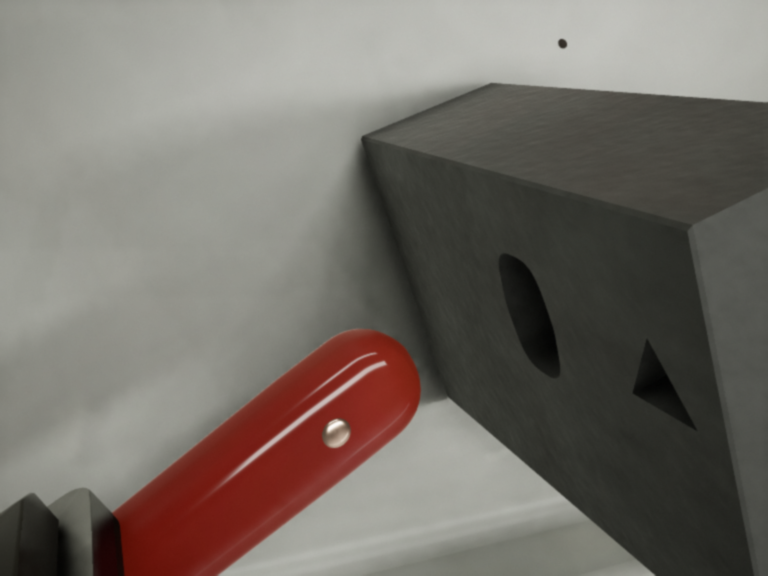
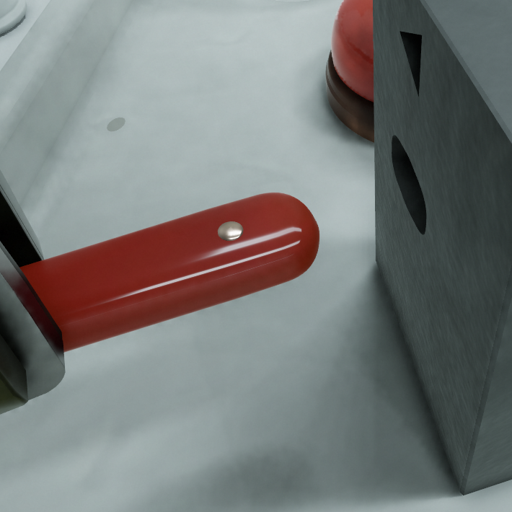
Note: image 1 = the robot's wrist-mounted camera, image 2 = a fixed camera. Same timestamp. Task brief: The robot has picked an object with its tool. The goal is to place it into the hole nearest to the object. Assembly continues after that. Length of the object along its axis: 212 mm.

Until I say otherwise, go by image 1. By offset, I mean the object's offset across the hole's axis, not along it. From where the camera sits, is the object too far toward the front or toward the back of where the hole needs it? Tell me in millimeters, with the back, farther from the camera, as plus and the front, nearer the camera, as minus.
+5.2 mm
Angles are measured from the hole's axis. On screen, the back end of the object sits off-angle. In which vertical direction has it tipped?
Down
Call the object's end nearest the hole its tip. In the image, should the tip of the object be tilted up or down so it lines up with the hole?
down
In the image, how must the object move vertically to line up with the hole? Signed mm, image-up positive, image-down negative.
-3.2 mm
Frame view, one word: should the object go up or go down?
down
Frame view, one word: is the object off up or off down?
up
